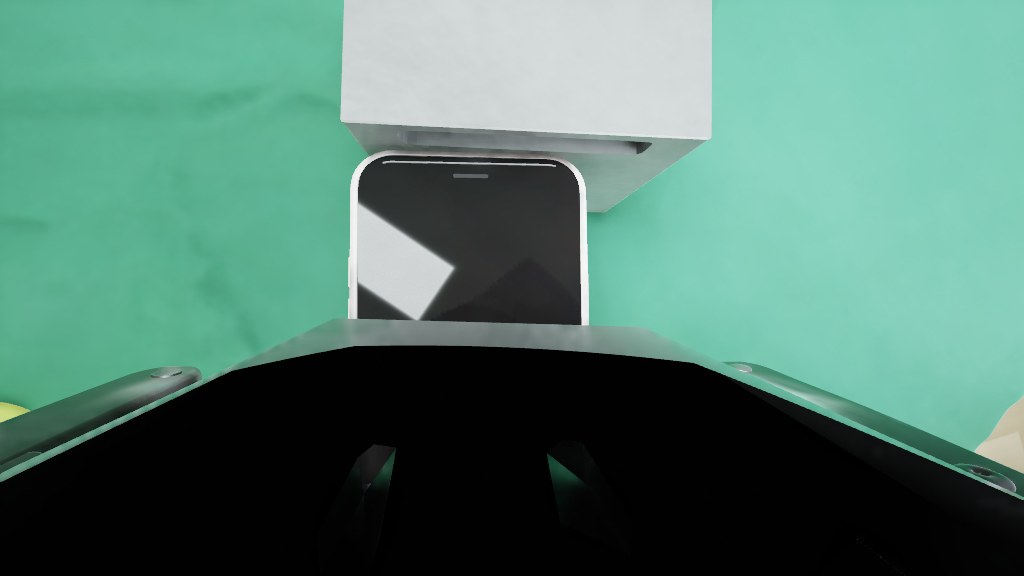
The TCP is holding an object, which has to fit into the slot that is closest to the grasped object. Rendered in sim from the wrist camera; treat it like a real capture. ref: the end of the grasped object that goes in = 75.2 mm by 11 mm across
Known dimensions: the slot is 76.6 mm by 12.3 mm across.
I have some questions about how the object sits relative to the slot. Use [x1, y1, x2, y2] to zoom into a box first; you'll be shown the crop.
[270, 0, 790, 520]
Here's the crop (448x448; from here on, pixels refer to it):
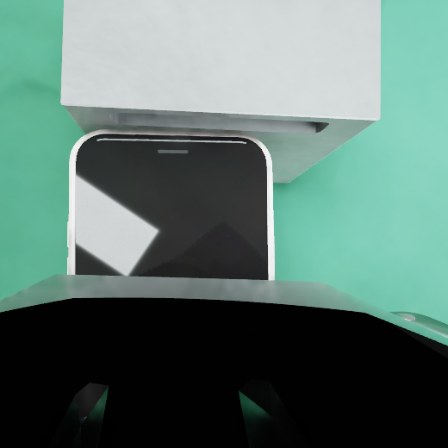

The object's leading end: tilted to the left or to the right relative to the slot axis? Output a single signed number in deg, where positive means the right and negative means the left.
-1

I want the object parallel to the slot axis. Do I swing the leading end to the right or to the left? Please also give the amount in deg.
right, 1 degree

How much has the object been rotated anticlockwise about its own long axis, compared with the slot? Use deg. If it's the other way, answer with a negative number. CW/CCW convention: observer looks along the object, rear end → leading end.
-1

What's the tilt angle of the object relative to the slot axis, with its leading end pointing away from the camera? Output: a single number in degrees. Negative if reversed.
+1

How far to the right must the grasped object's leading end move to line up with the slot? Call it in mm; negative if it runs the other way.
+17.0

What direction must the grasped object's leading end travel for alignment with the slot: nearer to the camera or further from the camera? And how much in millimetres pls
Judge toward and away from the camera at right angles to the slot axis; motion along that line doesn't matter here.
nearer, 9.5 mm

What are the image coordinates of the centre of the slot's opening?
[219, 123]

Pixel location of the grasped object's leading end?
[173, 134]

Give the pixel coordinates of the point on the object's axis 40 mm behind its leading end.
[173, 239]

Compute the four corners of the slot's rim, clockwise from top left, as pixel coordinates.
[108, 111], [331, 122], [318, 134], [115, 124]

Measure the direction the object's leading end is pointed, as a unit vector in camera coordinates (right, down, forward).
[0.00, -1.00, 0.04]

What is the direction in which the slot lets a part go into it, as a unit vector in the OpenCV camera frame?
[0.02, -1.00, 0.03]

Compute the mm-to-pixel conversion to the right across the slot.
2.8

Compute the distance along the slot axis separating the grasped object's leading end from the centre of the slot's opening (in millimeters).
1.2 mm

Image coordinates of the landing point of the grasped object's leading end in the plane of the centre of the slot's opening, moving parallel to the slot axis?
[173, 131]

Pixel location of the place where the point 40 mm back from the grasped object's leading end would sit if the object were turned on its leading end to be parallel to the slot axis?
[171, 239]
